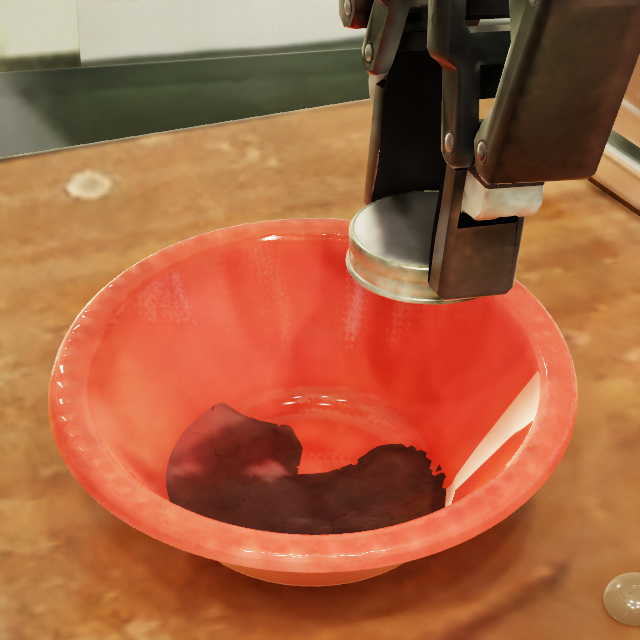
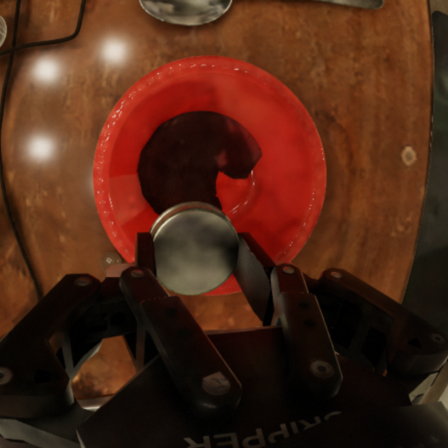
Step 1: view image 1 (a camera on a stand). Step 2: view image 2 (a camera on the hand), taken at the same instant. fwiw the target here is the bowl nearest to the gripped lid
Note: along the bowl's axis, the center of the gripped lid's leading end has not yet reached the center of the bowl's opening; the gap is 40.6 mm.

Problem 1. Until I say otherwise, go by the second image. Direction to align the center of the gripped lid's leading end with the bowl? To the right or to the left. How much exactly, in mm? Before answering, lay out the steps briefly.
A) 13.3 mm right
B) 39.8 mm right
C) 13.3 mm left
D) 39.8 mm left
Leading end at x=191, y=246, bowl at x=214, y=180
Gap along the axis ≈ 40.6 mm
Pushed straight in, it lands at x=190, y=226
Its miss has a component of 22.5 px to the left
Scale that way ≈ 1.69 px/mm
Offset = 22.5 / 1.69 = 13.3 mm
So: A

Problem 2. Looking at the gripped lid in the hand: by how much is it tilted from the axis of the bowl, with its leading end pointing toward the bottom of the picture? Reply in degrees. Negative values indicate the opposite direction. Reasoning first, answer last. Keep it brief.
Leading end at x=191, y=246
10 mm back along its center line: x=195, y=253
If it were straight, that would be at x=192, y=253
The difference has a component of 0.6 px toward the bottom of the picture
At about 2.06 px/mm, that's 0.6 / 2.06 = 0.3 mm
Its tail end leans asin(0.3 / 10) = 2° that way, so its leading end points toward the top of the picture
So: -2

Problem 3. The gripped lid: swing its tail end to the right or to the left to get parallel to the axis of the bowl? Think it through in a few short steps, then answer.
Leading end at x=191, y=246
10 mm back along its center line: x=195, y=253
If it were straight, that would be at x=192, y=253
The difference has a component of 3.3 px to the right
At about 2.16 px/mm, that's 3.3 / 2.16 = 1.5 mm
Its tail end leans asin(1.5 / 10) = 9° that way, so its leading end points to the left
So: Left

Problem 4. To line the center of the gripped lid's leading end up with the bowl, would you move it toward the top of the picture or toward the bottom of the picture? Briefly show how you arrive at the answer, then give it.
Leading end at x=191, y=246, bowl at x=214, y=180
Gap along the axis ≈ 40.6 mm
Pushed straight in, it lands at x=190, y=226
Its miss has a component of 47.2 px toward the bottom of the picture
Scale that way ≈ 1.67 px/mm
Offset = 47.2 / 1.67 = 28.3 mm
So: Up
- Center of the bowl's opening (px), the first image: x=311, y=369
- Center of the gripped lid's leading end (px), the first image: x=430, y=262
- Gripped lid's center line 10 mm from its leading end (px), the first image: x=431, y=229
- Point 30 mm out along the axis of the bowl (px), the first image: x=313, y=286
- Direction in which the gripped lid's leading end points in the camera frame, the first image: [0.01, 0.85, 0.52]
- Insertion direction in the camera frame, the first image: [-0.01, 0.76, 0.65]
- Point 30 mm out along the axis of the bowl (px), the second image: x=219, y=186
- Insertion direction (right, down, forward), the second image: [0.12, -0.18, 0.98]
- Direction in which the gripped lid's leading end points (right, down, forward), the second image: [-0.03, -0.21, 0.98]
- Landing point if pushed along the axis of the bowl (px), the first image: x=423, y=377

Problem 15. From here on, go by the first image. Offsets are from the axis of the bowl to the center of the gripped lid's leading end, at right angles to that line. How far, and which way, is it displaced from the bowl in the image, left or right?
31.2 mm right

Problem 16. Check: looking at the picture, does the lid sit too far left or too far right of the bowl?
Too far right
